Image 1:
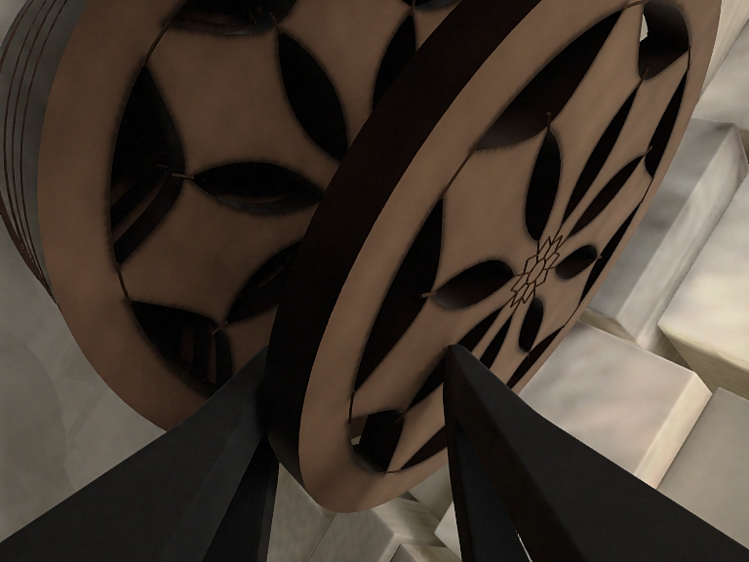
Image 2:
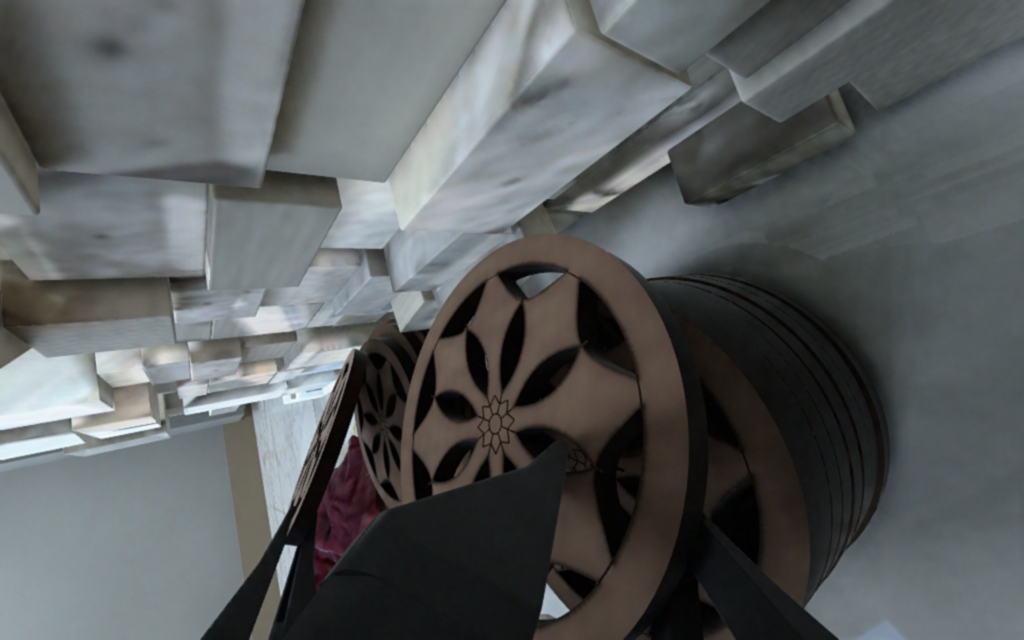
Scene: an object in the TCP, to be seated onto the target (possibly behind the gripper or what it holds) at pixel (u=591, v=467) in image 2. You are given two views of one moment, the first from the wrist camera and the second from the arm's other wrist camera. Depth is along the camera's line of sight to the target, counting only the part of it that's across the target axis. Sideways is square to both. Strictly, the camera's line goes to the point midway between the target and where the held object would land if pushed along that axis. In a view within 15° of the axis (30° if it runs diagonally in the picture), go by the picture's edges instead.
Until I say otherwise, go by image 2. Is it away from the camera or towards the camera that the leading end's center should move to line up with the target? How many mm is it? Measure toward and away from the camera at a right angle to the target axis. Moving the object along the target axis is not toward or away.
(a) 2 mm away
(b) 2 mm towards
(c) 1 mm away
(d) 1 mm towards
b

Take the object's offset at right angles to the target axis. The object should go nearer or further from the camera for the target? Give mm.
Nearer, 2 mm.
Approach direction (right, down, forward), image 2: [0.77, -0.10, 0.63]
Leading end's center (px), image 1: [501, 249]
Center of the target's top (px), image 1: [366, 203]

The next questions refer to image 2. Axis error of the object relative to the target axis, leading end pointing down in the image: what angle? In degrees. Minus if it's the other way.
16.3

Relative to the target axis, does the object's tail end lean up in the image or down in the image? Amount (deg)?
Up, 16.3 degrees
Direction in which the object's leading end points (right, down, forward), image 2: [0.75, 0.23, 0.62]

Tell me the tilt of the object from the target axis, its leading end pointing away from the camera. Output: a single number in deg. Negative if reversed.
9.4
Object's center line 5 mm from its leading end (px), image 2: [505, 424]
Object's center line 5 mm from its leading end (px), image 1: [518, 260]
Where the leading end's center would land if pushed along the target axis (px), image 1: [433, 223]
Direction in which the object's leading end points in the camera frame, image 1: [-0.70, -0.52, 0.49]
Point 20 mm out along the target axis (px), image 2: [553, 486]
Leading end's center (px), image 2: [516, 425]
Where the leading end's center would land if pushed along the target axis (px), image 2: [562, 409]

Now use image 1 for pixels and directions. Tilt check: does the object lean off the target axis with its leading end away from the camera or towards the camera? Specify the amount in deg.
Towards, 16.3 degrees

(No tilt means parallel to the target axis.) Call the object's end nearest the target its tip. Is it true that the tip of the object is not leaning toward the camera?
No
